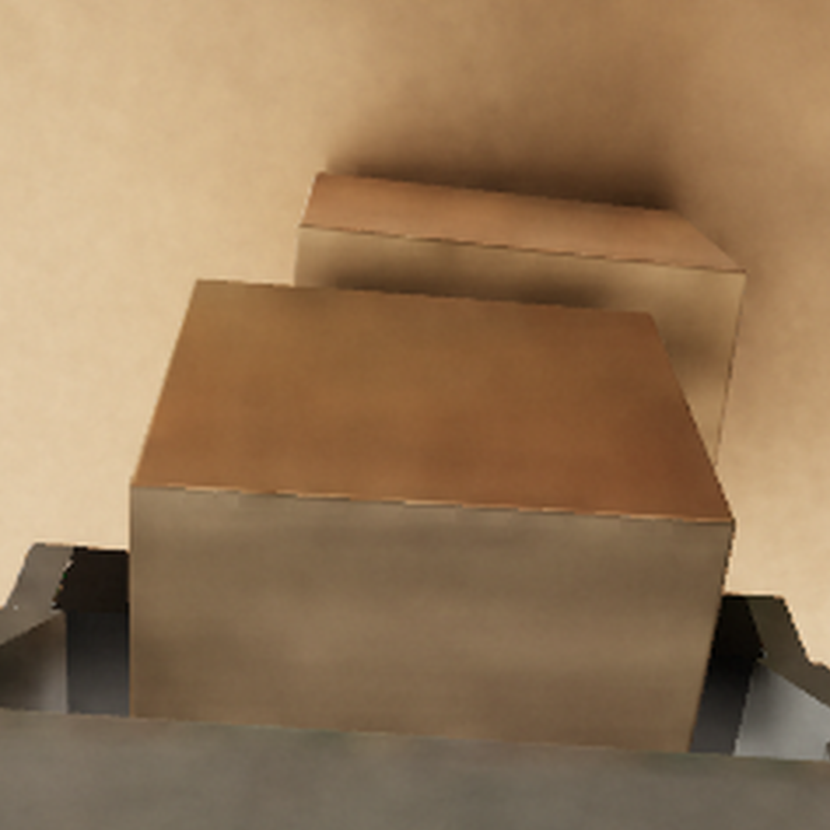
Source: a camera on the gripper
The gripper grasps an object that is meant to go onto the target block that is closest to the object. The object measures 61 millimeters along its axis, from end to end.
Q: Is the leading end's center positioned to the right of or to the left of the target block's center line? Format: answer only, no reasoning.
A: left
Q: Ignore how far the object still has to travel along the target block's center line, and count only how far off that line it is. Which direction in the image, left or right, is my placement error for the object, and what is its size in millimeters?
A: Left, 13.5 mm
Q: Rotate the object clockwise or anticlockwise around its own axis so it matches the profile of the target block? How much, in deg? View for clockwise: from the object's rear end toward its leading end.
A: clockwise, 1 deg
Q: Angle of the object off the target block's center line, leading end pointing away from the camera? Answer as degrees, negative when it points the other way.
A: -9
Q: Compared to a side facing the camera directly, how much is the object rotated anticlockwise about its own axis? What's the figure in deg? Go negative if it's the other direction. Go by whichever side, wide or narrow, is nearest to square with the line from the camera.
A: -6
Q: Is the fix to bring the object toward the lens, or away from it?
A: Toward the lens, 2.5 mm.
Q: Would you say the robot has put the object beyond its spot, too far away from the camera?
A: Yes
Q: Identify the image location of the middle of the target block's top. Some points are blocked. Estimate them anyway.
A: (501, 461)
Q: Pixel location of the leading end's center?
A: (407, 503)
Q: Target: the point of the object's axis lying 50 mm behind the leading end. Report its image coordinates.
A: (413, 704)
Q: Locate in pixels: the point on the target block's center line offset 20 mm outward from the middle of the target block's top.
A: (511, 503)
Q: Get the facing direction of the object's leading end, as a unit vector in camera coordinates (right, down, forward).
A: [-0.06, -0.51, 0.86]
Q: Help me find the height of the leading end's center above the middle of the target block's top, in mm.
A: 5.5 mm
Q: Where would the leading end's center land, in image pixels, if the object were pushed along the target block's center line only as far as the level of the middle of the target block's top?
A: (407, 492)
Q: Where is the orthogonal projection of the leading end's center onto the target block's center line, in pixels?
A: (503, 472)
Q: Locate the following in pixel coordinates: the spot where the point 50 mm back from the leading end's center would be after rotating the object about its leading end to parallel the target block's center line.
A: (412, 637)
